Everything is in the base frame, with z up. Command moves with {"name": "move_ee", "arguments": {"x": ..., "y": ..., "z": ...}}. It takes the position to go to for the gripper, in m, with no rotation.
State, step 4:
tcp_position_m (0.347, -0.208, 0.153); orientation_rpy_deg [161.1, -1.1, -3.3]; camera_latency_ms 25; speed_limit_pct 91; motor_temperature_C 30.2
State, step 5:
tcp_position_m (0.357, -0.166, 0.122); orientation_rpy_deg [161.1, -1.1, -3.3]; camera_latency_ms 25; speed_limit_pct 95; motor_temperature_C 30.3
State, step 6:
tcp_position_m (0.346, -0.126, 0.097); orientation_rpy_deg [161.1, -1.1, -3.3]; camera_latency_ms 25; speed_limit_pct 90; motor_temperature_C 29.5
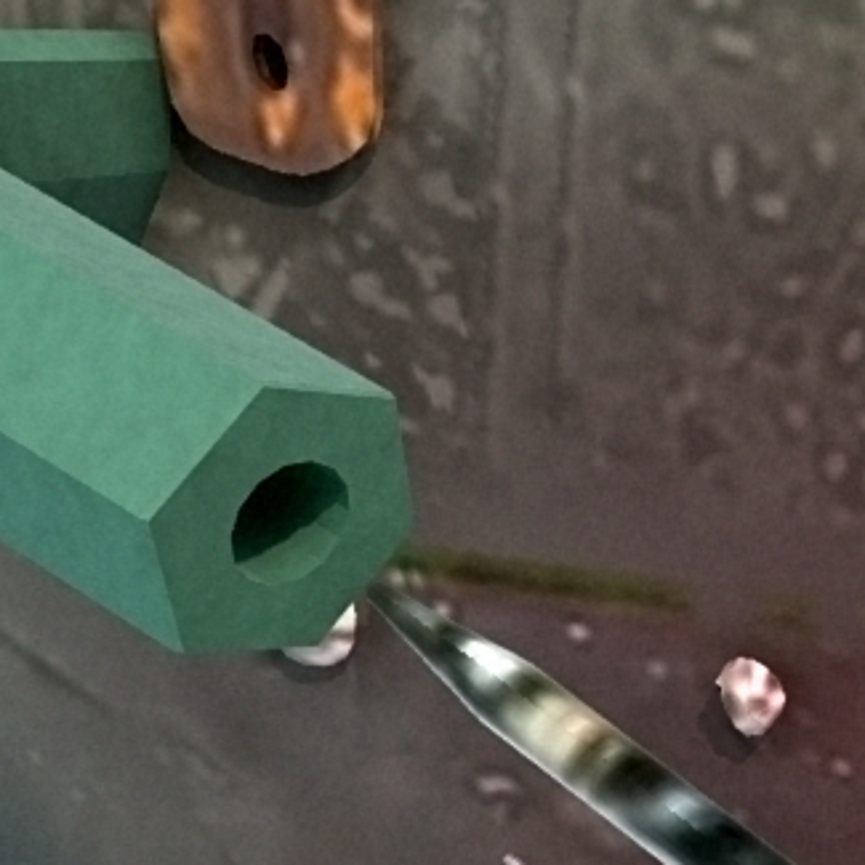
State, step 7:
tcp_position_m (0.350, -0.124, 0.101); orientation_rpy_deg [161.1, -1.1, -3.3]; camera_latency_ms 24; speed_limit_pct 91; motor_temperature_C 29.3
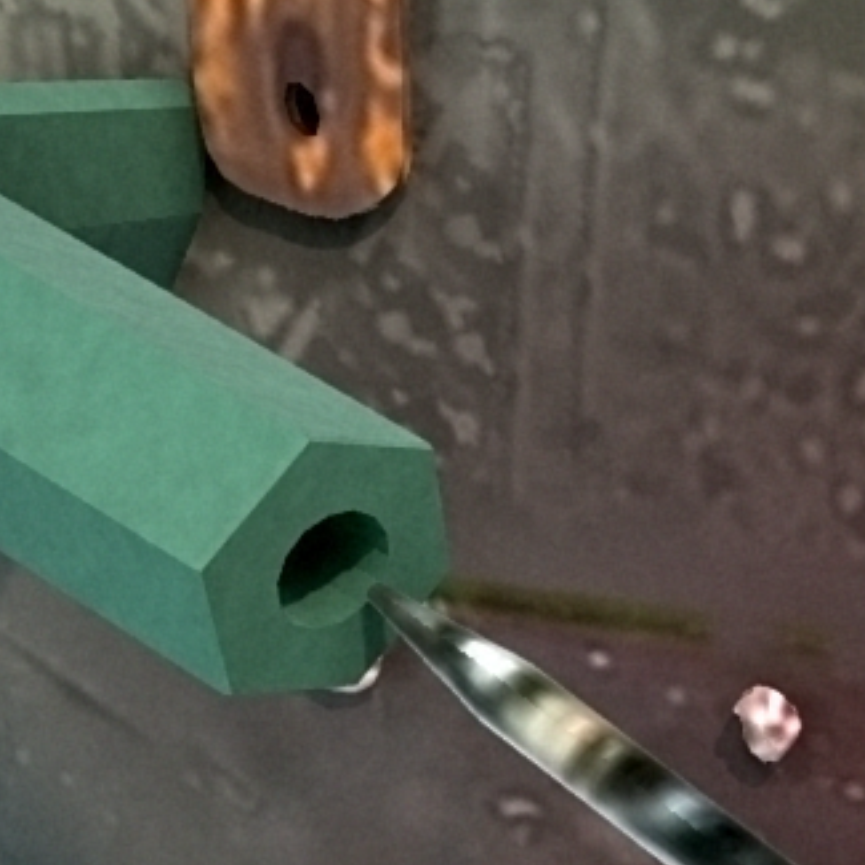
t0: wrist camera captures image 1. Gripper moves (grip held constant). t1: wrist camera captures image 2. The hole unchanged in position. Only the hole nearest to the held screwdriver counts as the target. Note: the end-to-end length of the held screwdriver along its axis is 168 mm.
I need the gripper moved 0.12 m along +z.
{"name": "move_ee", "arguments": {"x": 0.350, "y": -0.124, "z": 0.221}}
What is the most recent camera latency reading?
24 ms
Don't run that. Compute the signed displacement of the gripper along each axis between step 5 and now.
(-0.007, 0.042, -0.021)
